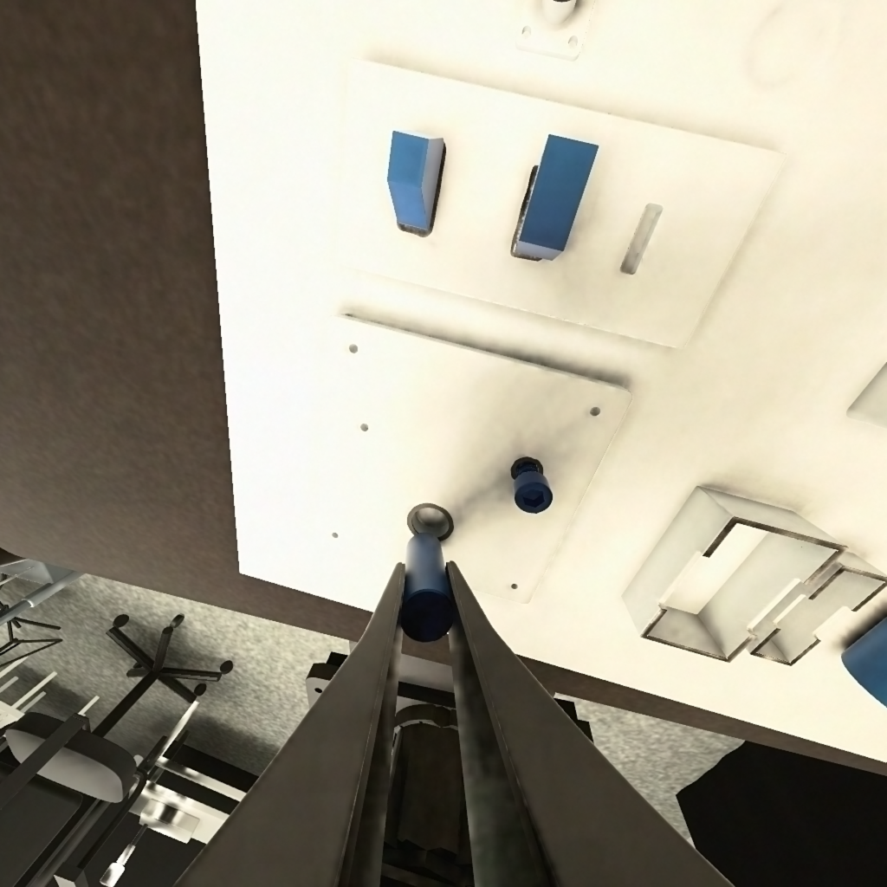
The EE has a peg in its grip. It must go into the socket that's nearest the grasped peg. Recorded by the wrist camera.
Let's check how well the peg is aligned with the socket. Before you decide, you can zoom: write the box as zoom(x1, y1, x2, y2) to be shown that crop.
zoom(330, 450, 600, 720)
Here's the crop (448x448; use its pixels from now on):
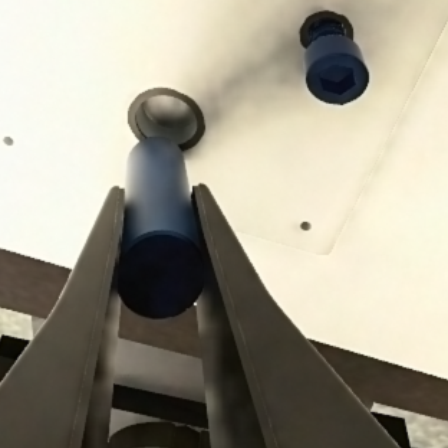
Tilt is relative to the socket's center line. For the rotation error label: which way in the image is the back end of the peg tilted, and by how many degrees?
Right, 7°
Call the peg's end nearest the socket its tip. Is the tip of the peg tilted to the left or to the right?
The tip is tilted to the left.
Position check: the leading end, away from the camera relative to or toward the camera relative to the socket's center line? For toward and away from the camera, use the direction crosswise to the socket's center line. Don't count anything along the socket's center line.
Away
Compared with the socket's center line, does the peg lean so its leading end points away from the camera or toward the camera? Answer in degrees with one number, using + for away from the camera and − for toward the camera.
24
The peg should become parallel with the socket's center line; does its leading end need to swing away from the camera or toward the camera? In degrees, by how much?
Toward, 24°
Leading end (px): (155, 164)
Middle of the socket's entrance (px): (166, 121)
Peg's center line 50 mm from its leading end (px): (160, 276)
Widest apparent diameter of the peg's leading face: 59 px
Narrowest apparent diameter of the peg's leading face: 57 px
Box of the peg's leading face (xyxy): [126, 135, 184, 193]
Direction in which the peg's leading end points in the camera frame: [-0.08, -0.04, 1.00]
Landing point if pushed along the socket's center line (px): (159, 151)
